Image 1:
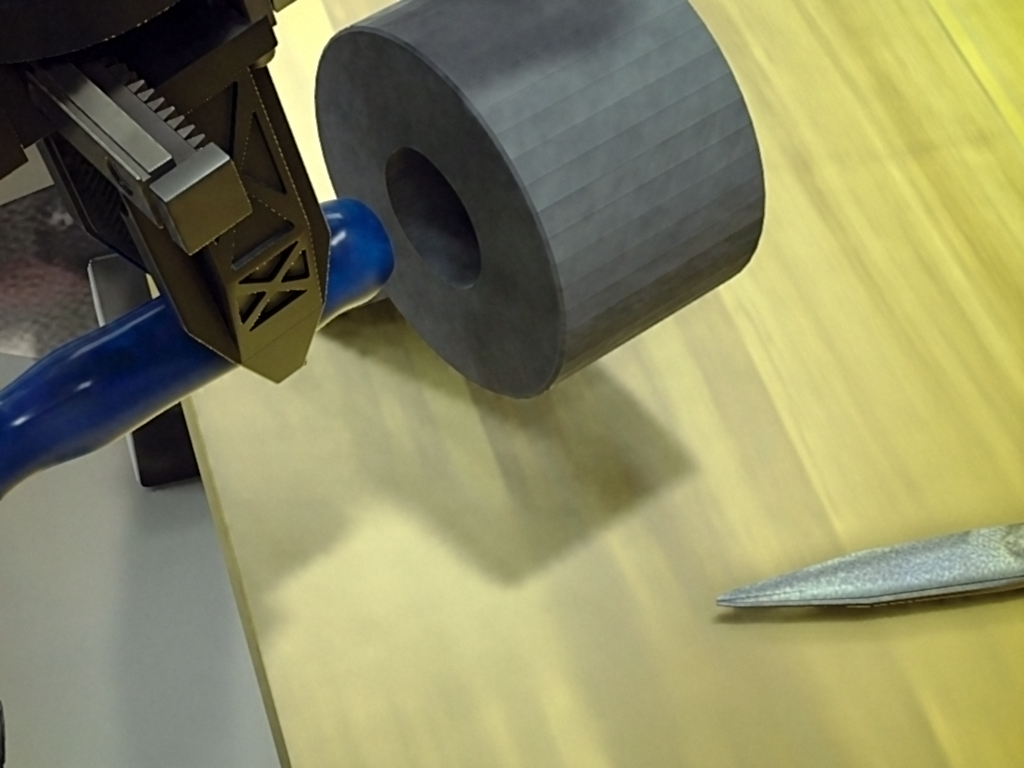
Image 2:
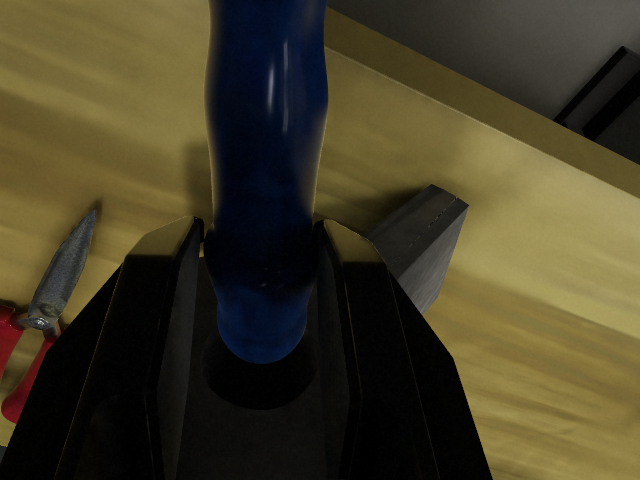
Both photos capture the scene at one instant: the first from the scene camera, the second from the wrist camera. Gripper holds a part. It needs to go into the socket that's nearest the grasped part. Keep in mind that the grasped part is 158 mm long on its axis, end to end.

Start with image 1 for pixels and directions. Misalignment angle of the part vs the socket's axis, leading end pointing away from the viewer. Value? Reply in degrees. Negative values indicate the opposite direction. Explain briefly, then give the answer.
Leading end at [372, 235]
50 mm back along its center line: [127, 372]
If it were straight, that would be at [126, 370]
The difference has a component of 0.8 px away from the viewer
At about 1.74 px/mm, that's 0.8 / 1.74 = 0.5 mm
Its tail end leans asin(0.5 / 50) = 1° that way, so its leading end points toward the viewer
=> -1

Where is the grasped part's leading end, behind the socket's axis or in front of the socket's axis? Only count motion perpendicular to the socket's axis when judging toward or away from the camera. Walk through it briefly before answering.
Image 1: leading end at [372, 235], socket at [432, 218]
Image 2: leading end at [261, 337], socket at [260, 356]
Let g be the gap along the axis, d the offset away from image 1's camera, and s the offset downward in image 1
s ≈ -2.5 mm
In image 1 it looks 10.5 mm out along the axis: 0.91 g + 0.42 d = 10.5
In image 2 it looks 0.3 mm across the axis (right is positive): 0.69 d - 0.72 s = 0.3
Solving: g = 12.5 mm, d = -2.2 mm
=> in front

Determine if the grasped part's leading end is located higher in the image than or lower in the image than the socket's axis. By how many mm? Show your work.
Leading end at [372, 235], socket at [432, 218]
Gap along the axis ≈ 12.6 mm
Pushed straight in, it lands at [430, 203]
Its miss has a component of 14.4 px toward the top of the picture
Scale that way ≈ 5.71 px/mm
Offset = 14.4 / 5.71 = 2.5 mm
=> 2.5 mm higher

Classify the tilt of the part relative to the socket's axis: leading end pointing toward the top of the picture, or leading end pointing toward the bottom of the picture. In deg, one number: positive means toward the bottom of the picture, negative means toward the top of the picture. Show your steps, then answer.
Leading end at [372, 235]
50 mm back along its center line: [127, 372]
If it were straight, that would be at [126, 370]
The difference has a component of 2.0 px toward the bottom of the picture
At about 6.11 px/mm, that's 2.0 / 6.11 = 0.3 mm
Its tail end leans asin(0.3 / 50) = 0° that way
=> 0

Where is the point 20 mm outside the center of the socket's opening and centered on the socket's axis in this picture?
[340, 269]

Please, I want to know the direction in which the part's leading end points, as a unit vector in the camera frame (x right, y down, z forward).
[0.78, -0.48, 0.40]

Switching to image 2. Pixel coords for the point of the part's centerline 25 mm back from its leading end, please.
[263, 257]

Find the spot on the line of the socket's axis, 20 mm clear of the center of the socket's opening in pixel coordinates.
[261, 303]

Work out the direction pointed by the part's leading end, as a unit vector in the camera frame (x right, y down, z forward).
[-0.08, 0.71, 0.70]

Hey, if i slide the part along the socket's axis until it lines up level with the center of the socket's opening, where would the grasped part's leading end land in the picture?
[261, 369]

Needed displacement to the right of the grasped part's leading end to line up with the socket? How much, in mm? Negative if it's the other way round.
-0.3

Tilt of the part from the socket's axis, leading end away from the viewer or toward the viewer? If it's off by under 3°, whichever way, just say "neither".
neither
